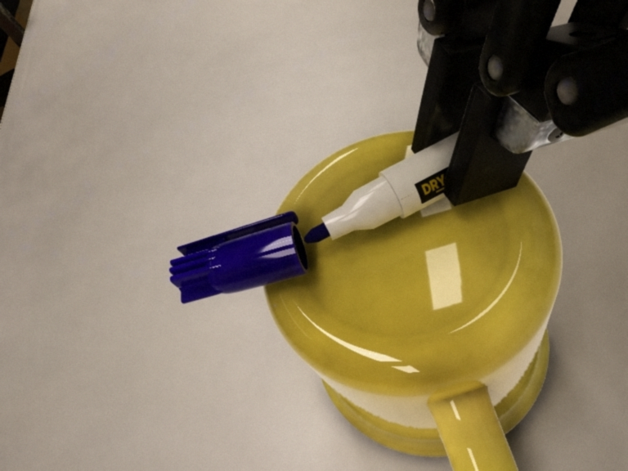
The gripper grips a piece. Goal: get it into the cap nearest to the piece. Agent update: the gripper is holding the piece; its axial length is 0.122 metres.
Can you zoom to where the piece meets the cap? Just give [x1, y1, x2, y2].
[260, 170, 400, 310]
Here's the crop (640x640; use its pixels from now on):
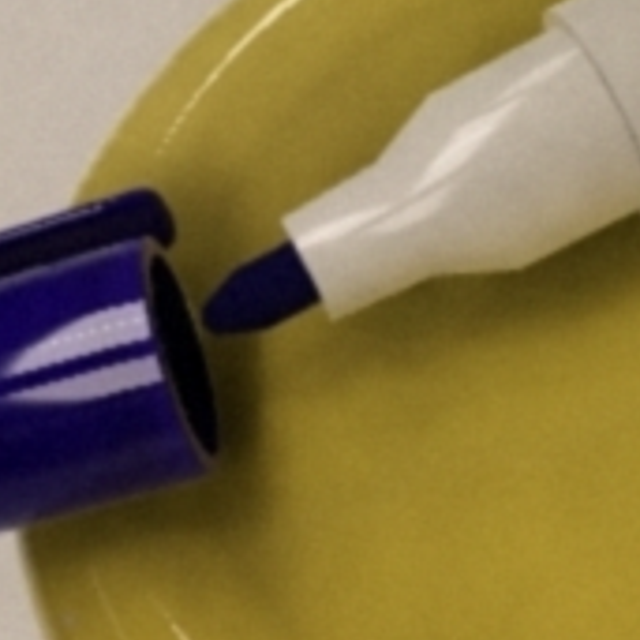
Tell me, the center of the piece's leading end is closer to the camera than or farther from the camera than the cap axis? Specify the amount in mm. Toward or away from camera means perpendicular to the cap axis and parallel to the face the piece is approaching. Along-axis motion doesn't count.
farther, 0.6 mm
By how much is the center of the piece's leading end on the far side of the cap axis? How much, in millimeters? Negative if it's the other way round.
0.6
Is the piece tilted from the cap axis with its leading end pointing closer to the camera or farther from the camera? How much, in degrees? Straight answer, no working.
closer, 9°
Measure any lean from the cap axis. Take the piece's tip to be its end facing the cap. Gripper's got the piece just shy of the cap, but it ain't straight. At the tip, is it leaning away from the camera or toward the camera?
Toward
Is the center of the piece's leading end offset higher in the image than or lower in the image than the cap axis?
higher
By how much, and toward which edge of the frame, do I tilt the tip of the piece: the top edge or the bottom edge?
12° toward the top edge
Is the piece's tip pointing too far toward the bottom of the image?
Yes
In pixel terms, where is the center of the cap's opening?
(184, 354)
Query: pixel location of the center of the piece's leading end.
(201, 325)
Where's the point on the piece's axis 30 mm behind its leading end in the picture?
(621, 105)
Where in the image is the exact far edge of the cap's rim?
(201, 349)
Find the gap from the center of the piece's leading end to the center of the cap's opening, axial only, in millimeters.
1.4 mm
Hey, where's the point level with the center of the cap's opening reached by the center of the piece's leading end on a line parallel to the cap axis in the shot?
(179, 331)
